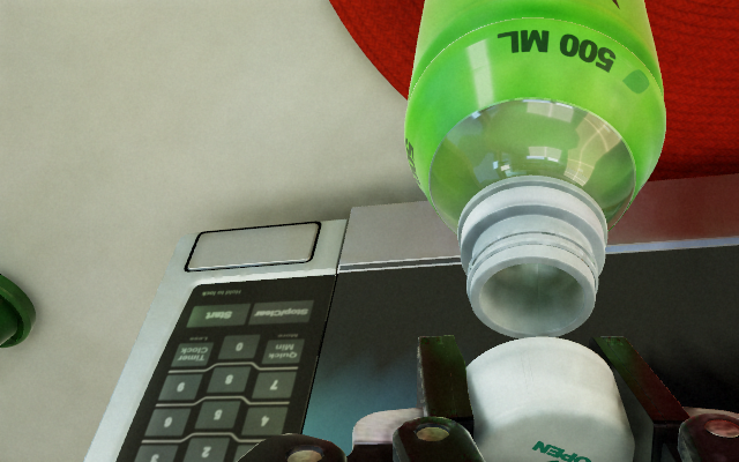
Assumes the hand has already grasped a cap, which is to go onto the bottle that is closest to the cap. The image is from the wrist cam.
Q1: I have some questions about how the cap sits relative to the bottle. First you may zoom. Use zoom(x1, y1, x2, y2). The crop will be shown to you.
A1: zoom(390, 122, 730, 462)
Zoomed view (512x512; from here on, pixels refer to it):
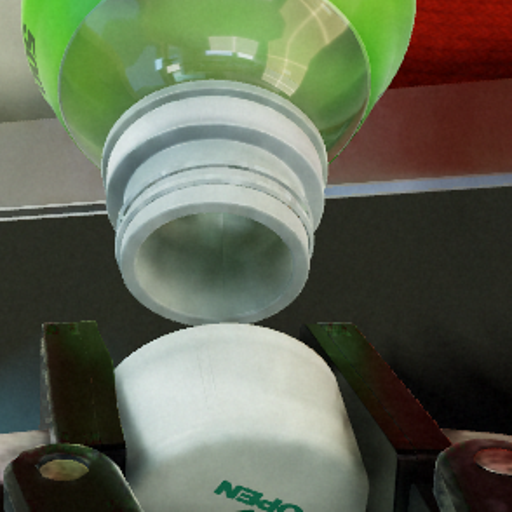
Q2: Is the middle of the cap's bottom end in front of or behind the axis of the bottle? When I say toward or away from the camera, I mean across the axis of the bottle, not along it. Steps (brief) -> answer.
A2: Leading end at (214, 411), bottle at (213, 268)
Gap along the axis ≈ 25.3 mm
Pushed straight on, it lands at (213, 258)
Its miss has a component of 10.2 px toward the viewer
Scale that way ≈ 5.08 px/mm
Offset = 10.2 / 5.08 = 2.0 mm
So: In front
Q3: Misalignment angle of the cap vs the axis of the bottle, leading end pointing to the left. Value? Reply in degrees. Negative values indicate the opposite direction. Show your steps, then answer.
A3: Leading end at (214, 411)
10 mm back along its center line: (227, 474)
If it were straight, that would be at (214, 481)
The difference has a component of 13.5 px to the right
At about 8.87 px/mm, that's 13.5 / 8.87 = 1.5 mm
Its back end leans asin(1.5 / 10) = 9° that way, so its leading end points to the left
So: +9
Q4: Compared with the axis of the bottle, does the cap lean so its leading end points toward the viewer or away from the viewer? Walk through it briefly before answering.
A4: Leading end at (214, 411)
10 mm back along its center line: (227, 474)
If it were straight, that would be at (214, 481)
The difference has a component of 6.3 px toward the viewer
At about 5.04 px/mm, that's 6.3 / 5.04 = 1.2 mm
Its back end leans asin(1.2 / 10) = 7° that way, so its leading end points away from the viewer
So: Away
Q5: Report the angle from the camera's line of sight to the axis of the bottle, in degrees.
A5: 47 deg
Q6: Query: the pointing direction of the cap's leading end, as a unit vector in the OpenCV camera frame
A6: [0.00, -0.57, 0.82]
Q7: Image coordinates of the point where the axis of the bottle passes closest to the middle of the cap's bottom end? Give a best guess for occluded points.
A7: (213, 421)
